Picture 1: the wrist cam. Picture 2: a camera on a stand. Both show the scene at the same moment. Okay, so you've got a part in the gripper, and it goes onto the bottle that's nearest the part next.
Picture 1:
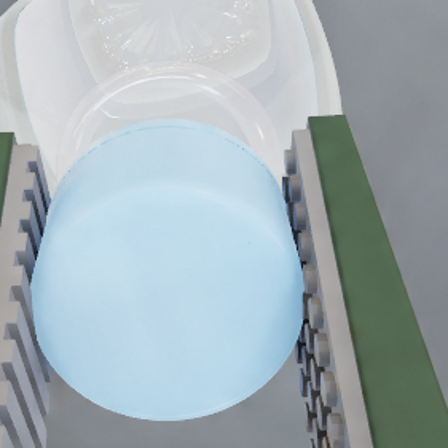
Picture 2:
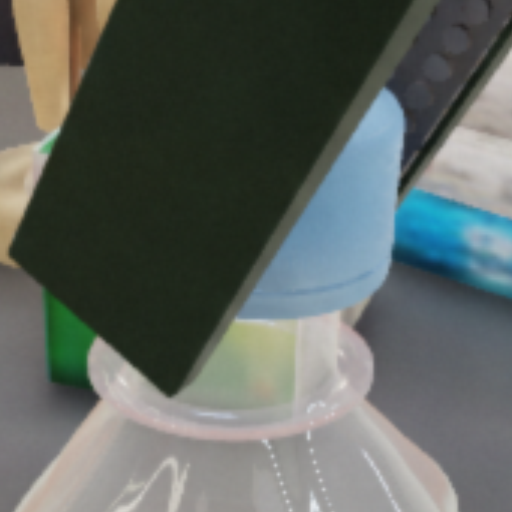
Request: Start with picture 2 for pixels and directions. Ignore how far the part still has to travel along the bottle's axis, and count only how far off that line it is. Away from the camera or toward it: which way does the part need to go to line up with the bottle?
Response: away
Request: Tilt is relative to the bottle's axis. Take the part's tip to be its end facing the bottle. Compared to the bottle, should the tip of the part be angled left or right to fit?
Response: Right.
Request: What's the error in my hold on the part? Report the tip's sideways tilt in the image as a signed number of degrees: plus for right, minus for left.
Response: -2°
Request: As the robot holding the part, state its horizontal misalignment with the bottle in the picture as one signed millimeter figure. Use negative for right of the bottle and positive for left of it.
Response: -1.9 mm
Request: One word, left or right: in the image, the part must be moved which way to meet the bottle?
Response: left
